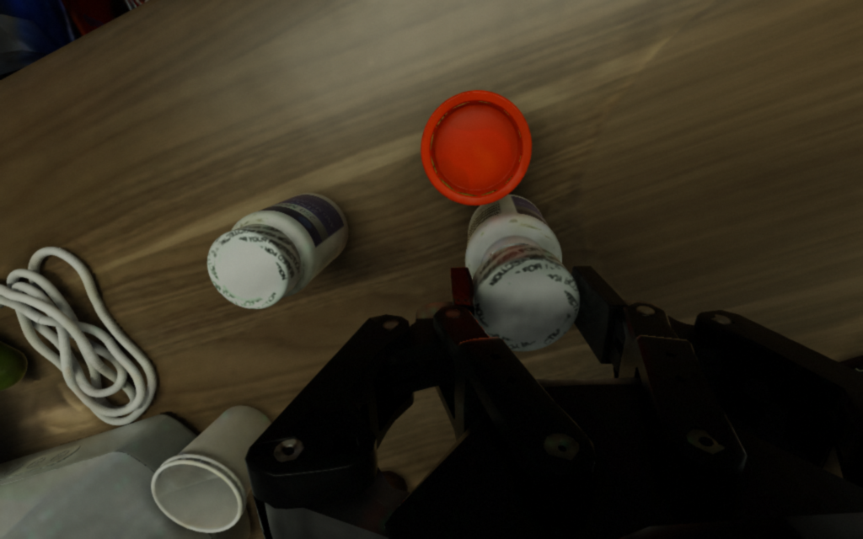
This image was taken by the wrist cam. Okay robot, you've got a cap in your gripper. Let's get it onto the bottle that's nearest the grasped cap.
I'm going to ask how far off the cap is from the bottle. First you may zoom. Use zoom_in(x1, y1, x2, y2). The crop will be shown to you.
zoom_in(460, 200, 610, 350)
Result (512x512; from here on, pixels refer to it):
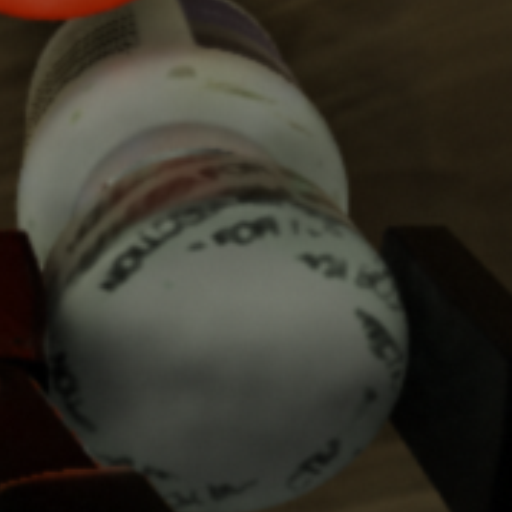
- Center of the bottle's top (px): (192, 266)
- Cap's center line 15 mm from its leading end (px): (225, 361)
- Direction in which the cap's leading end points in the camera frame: [0.00, -0.41, 0.91]
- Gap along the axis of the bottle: 12.3 mm
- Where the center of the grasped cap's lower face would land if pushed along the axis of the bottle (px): (190, 264)
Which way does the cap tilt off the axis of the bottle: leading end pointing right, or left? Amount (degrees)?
Left, 5 degrees
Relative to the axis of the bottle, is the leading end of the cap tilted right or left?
Left
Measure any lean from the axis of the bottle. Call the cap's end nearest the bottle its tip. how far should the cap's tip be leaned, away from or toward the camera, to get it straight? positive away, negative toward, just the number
+6°
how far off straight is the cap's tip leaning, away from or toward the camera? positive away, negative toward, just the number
-6°
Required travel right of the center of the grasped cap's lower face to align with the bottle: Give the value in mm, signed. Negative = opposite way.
0.1
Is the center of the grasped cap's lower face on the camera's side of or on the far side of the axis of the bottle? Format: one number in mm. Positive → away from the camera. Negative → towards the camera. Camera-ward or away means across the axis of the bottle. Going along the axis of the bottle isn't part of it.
-0.3
